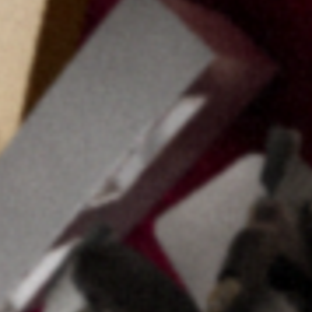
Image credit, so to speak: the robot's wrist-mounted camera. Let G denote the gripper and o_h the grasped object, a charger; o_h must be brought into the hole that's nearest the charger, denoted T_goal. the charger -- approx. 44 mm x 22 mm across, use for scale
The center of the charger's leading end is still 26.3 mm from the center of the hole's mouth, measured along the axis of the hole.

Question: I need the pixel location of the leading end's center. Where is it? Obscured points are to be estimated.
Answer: (210, 192)

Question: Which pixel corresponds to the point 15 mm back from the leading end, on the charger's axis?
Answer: (234, 228)

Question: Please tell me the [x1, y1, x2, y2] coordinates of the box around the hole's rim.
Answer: [92, 104, 200, 201]

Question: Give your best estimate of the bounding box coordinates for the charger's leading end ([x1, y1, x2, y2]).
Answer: [151, 149, 264, 230]

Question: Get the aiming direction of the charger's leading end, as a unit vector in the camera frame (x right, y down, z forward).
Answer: [-0.53, -0.78, 0.33]

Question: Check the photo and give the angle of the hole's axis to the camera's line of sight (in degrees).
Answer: 76.7°

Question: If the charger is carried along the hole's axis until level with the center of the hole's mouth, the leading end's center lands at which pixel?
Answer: (157, 137)

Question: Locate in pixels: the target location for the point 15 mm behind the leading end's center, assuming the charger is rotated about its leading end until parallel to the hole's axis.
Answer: (241, 224)

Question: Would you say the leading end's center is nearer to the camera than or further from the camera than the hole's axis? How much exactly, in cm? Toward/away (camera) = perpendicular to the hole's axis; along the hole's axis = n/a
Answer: Can't tell exactly from this view: somewhere between 1.50 cm nearer and 0.70 cm further. A closer look or another angle would help.

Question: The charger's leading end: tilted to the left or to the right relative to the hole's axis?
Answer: Right

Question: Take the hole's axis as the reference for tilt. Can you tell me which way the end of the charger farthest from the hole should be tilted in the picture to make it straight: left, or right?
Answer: Right

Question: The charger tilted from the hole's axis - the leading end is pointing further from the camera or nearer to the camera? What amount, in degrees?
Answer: Further, 10.3°

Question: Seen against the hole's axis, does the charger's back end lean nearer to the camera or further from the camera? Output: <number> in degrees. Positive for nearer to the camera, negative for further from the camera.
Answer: +10.3

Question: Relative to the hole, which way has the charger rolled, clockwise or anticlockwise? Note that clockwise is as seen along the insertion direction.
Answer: Clockwise

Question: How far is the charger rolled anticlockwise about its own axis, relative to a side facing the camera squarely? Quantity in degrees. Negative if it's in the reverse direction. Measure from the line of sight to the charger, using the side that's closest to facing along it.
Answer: +5.1

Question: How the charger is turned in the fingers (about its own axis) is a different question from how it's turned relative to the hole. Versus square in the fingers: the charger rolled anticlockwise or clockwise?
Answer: Clockwise
